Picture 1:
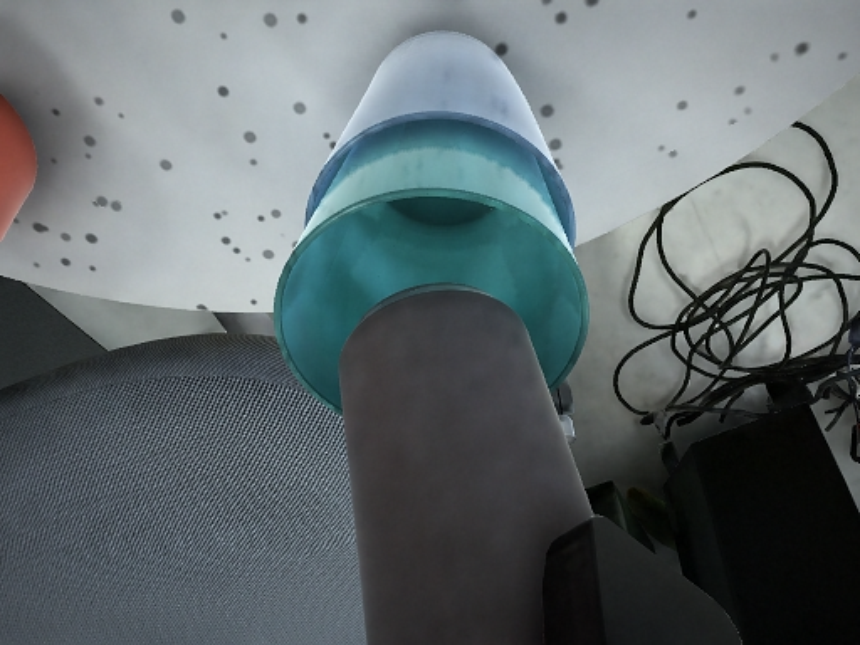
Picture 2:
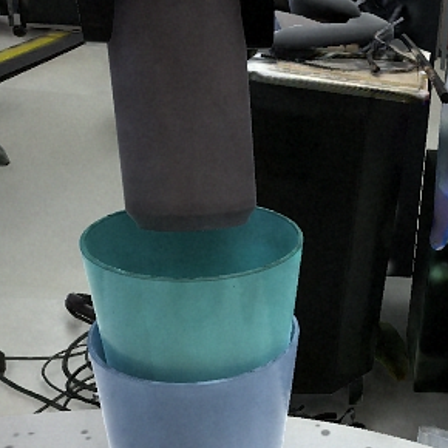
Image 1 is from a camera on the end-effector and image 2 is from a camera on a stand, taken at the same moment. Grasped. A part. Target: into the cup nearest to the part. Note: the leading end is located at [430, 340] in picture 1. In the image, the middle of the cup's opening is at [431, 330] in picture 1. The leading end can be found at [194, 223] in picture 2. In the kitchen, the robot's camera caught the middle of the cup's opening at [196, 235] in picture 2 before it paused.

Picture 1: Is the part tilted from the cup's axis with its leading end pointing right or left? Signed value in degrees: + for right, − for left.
-12

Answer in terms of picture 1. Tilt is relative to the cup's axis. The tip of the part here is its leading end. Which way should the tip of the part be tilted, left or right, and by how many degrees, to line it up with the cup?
Right, 12 degrees

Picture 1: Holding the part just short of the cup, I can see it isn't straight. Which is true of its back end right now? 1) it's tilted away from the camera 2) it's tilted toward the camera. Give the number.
1

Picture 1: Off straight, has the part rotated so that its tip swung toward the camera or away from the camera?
Toward the camera
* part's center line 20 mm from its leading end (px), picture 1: [456, 455]
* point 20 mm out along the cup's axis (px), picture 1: [426, 426]
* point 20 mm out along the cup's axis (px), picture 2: [192, 151]
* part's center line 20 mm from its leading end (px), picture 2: [186, 133]
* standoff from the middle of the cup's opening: 0.3 cm
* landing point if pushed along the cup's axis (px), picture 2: [195, 236]
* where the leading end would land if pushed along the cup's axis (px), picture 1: [431, 327]

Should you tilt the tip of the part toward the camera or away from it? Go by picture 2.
away

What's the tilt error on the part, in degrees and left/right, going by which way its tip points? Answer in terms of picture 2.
2° right
